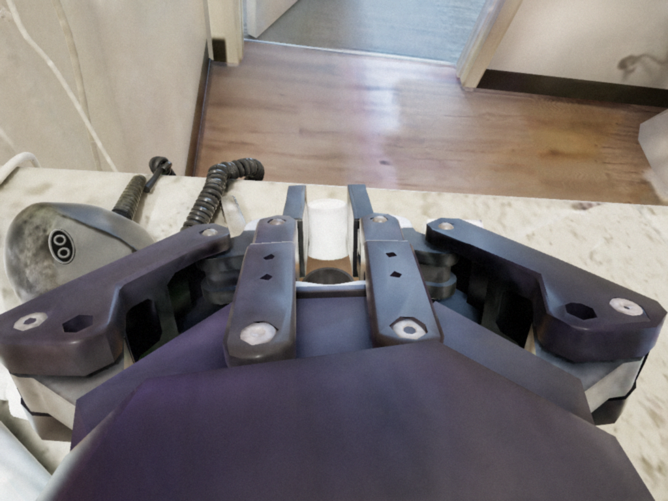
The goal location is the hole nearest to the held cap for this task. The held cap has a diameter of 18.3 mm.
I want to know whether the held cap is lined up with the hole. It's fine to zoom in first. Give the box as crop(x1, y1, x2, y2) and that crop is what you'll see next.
crop(260, 190, 400, 330)
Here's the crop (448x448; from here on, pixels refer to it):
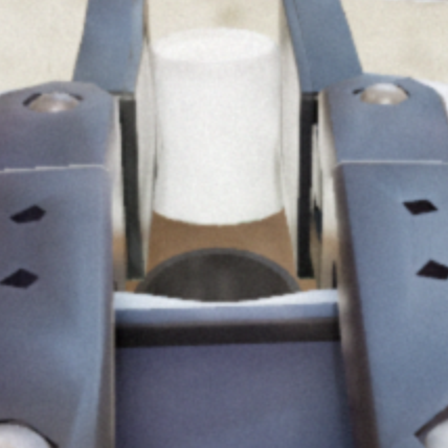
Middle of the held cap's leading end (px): (218, 197)
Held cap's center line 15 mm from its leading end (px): (215, 81)
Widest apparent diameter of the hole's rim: 154 px
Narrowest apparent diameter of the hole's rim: 104 px
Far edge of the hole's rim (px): (217, 252)
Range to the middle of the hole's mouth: 17.6 cm
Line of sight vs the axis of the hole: 46°
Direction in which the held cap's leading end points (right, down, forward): [0.02, 0.92, 0.40]
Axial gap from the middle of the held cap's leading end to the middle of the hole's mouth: 0.018 m
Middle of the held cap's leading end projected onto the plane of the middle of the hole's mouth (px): (220, 303)

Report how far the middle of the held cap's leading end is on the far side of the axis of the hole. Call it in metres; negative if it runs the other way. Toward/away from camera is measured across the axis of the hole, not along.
0.000

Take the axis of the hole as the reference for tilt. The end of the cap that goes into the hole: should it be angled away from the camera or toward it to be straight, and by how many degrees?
Away from the camera, 16°

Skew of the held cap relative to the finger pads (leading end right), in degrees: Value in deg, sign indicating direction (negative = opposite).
1
